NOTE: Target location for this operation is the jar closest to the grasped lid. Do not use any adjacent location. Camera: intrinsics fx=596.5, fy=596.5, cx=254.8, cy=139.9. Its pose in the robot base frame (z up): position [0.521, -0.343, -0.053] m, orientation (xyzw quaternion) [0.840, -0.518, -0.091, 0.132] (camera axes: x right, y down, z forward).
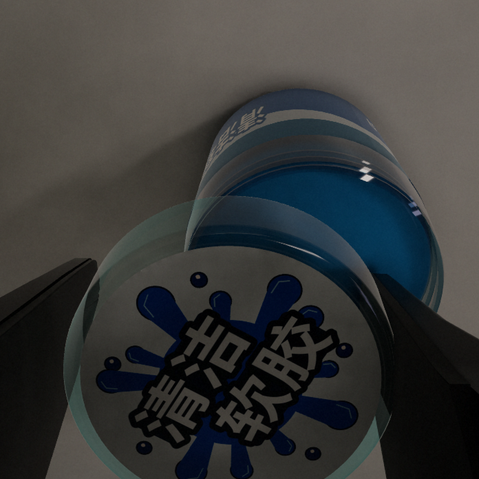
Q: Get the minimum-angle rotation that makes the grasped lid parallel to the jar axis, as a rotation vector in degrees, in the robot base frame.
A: [1, -3, 0]

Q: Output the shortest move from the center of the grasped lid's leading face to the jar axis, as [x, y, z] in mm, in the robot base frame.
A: [10.5, -15.1, 0.0]

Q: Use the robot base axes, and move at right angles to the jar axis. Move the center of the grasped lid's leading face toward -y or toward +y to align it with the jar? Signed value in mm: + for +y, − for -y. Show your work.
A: Move to the right ≈ 18.3 mm, along [0.48, -0.88, 0.00]
Move further from the camera ≈ -2.1 mm, along [-0.88, -0.48, 0.00]
y: 18.3 × -0.88 + -2.1 × -0.48 = -15.1 mm
=> -15.1

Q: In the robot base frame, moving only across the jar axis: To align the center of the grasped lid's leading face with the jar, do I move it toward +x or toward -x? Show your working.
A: Move to the right ≈ 18.3 mm, along [0.48, -0.88, 0.00]
Move further from the camera ≈ -2.1 mm, along [-0.88, -0.48, 0.00]
x: 18.3 × 0.48 + -2.1 × -0.88 = 10.6 mm
=> +x

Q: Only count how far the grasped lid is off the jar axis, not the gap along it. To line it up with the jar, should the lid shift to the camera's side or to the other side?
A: the camera's side

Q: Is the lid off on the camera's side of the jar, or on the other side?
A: the other side

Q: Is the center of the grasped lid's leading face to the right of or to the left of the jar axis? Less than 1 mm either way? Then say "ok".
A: Left

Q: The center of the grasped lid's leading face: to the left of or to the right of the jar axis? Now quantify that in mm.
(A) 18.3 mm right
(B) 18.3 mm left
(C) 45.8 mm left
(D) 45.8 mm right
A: B

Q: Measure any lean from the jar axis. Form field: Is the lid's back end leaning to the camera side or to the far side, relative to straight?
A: The back end leans 3° to the camera side.

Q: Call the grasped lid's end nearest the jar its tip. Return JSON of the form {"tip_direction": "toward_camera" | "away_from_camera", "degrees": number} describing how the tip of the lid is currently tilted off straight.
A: {"tip_direction": "away_from_camera", "degrees": 3}
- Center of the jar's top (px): (312, 287)
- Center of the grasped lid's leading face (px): (234, 336)
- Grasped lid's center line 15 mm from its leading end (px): (230, 381)
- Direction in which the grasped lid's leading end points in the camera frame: [0.01, -0.26, 0.97]
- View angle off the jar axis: 33°
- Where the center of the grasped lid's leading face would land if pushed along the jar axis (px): (237, 296)
